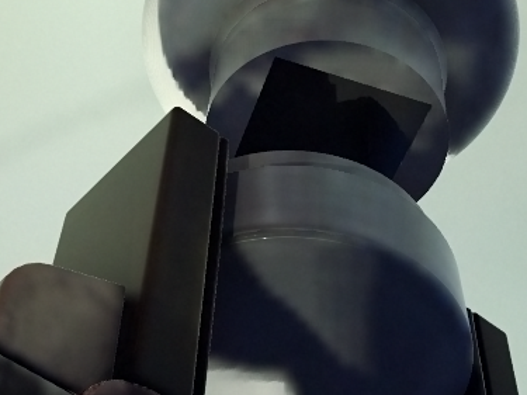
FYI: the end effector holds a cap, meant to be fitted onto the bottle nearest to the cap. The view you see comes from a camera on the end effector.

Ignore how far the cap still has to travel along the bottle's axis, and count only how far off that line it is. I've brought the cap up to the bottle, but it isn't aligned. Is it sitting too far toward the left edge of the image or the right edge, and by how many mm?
The left edge, 4.0 mm

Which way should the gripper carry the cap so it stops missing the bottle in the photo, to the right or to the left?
It should carry it to the right.

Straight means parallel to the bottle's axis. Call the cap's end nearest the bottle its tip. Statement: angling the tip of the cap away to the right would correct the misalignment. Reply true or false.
true

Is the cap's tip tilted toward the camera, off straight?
No.

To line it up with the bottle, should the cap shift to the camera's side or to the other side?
the camera's side
